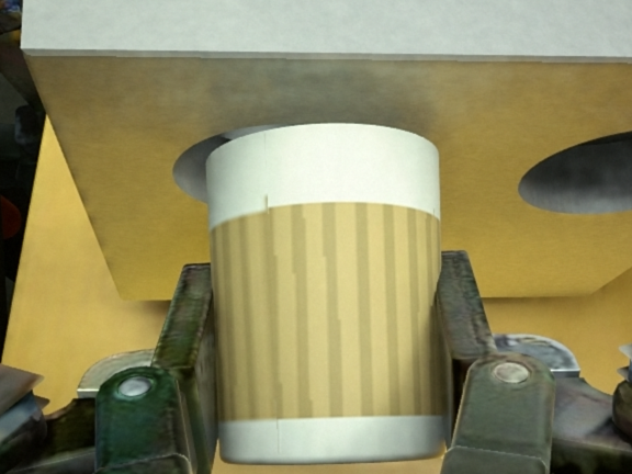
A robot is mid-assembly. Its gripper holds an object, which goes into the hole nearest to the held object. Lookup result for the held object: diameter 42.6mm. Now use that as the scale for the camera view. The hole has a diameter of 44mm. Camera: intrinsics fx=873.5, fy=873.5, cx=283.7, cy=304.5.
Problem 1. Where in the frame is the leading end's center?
(321, 163)
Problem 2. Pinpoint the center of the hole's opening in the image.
(282, 174)
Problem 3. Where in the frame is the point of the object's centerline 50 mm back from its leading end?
(331, 437)
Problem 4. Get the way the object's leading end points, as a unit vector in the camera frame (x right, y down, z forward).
[-0.03, -0.99, 0.14]
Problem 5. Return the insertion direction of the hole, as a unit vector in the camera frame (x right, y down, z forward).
[-0.03, -0.96, 0.26]
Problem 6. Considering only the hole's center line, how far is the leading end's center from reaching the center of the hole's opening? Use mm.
4.3 mm
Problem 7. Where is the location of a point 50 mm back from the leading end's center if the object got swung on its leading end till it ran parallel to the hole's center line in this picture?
(333, 435)
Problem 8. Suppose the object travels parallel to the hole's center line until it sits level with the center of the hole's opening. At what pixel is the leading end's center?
(320, 142)
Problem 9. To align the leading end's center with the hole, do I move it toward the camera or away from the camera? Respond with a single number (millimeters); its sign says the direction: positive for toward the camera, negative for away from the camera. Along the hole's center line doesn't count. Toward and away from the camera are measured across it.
-14.0
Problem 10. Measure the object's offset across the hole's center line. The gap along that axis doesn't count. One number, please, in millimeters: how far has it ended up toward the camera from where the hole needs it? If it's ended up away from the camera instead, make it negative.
+14.0 mm
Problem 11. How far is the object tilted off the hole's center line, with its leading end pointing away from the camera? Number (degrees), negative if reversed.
-7
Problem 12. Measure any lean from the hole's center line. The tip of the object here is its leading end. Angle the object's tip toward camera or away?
away
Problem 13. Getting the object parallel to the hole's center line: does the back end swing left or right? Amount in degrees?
0°
